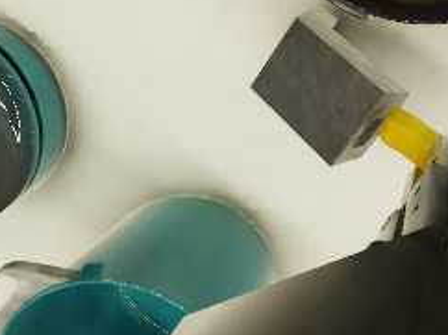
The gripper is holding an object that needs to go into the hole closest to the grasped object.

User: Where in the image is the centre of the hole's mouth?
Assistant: (368, 132)
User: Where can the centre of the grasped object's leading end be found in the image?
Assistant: (385, 117)
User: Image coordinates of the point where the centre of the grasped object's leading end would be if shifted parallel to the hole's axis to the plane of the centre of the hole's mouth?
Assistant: (380, 113)
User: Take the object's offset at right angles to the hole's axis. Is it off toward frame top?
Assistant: Yes
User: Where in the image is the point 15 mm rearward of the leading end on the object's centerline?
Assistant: (417, 142)
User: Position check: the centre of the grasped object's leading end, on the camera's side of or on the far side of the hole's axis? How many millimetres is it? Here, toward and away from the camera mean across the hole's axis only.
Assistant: Can't tell exactly from this view: somewhere between 12.0 mm to the camera's side and 1.0 mm to the far side. I'd look again from closer, or from another side.
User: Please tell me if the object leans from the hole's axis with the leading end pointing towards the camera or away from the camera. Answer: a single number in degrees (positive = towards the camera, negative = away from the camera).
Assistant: 6
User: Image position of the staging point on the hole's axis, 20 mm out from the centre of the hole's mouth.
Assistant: (406, 167)
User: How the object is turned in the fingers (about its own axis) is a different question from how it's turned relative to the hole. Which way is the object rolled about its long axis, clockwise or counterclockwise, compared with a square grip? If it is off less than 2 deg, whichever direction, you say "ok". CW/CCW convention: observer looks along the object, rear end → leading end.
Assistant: counterclockwise
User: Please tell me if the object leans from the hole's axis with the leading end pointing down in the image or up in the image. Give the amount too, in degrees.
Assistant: down, 3 deg
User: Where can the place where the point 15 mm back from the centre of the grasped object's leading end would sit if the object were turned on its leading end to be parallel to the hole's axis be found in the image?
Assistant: (415, 144)
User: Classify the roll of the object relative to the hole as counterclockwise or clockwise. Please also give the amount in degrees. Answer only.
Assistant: counterclockwise, 24 deg
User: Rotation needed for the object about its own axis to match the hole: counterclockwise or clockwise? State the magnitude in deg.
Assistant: clockwise, 24 deg
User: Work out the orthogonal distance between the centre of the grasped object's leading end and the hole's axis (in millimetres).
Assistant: 10.2 mm
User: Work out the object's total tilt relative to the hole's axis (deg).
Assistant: 6 deg
